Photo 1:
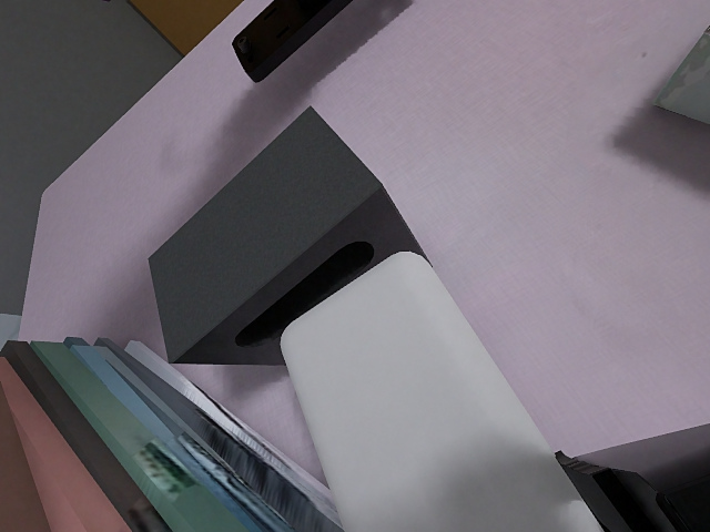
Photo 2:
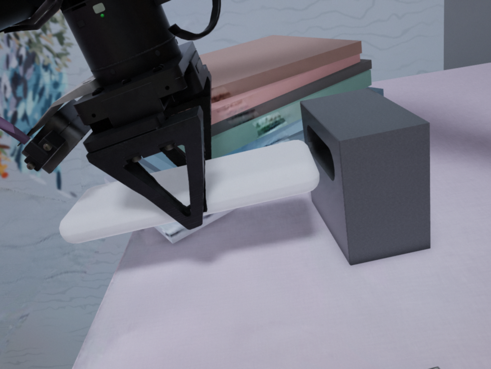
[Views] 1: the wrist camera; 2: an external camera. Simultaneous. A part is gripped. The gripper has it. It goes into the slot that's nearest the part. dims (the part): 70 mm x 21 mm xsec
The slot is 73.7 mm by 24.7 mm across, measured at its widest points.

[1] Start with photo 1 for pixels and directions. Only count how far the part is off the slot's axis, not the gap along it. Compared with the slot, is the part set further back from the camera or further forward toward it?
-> Further forward
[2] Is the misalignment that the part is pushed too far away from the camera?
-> No
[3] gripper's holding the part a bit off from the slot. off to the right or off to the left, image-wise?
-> to the right
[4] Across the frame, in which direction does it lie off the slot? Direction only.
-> right
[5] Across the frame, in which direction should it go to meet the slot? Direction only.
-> left
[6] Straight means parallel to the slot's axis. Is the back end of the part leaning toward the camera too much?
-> No
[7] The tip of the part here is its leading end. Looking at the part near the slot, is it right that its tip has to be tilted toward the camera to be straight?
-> No
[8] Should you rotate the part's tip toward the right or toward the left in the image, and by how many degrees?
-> Toward the left, 5°
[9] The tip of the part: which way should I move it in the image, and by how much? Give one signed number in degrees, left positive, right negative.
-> 5°
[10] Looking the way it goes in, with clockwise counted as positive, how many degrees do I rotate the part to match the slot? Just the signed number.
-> +3
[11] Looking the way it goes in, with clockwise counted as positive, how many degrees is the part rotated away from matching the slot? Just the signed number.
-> -3
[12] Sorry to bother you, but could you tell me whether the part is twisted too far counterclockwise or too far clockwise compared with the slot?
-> Counterclockwise
